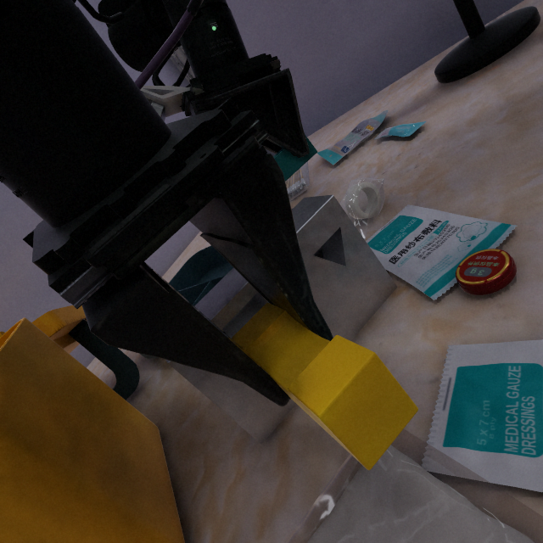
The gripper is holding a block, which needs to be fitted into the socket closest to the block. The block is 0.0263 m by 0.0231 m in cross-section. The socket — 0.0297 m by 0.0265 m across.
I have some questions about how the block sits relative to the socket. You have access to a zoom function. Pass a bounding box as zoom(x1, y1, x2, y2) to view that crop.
zoom(160, 190, 460, 490)
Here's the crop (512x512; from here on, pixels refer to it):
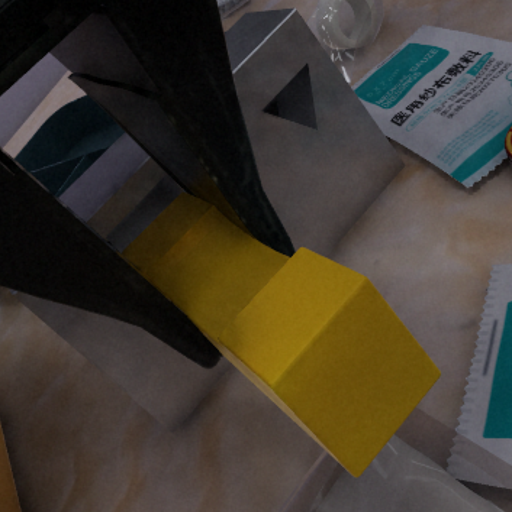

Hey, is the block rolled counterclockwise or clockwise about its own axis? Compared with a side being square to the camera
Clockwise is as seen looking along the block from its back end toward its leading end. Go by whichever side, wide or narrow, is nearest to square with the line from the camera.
clockwise

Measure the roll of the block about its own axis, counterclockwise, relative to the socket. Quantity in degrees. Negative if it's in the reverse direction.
-2

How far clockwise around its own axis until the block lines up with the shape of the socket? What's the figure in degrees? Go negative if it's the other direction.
-2

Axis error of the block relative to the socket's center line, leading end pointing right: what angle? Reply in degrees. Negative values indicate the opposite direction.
1

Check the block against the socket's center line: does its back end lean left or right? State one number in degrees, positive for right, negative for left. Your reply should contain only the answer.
-1

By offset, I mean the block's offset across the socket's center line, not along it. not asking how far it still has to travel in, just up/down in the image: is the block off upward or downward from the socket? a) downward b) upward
b

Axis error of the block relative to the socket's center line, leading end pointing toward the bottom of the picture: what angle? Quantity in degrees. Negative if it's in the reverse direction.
1

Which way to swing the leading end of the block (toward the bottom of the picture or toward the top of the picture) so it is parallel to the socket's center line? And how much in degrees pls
1° up

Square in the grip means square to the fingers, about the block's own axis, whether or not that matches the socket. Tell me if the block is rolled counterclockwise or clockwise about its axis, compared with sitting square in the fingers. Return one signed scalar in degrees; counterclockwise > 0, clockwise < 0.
-1

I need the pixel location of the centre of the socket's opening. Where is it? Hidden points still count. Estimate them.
[167, 237]

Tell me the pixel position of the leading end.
[181, 253]

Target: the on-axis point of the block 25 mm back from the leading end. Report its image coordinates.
[222, 282]

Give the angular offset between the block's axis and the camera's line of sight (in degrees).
28

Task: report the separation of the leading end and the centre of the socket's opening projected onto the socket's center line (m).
0.0240

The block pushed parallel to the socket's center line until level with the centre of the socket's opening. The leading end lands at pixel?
[150, 230]

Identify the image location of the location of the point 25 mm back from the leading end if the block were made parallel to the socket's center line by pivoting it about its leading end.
[224, 284]
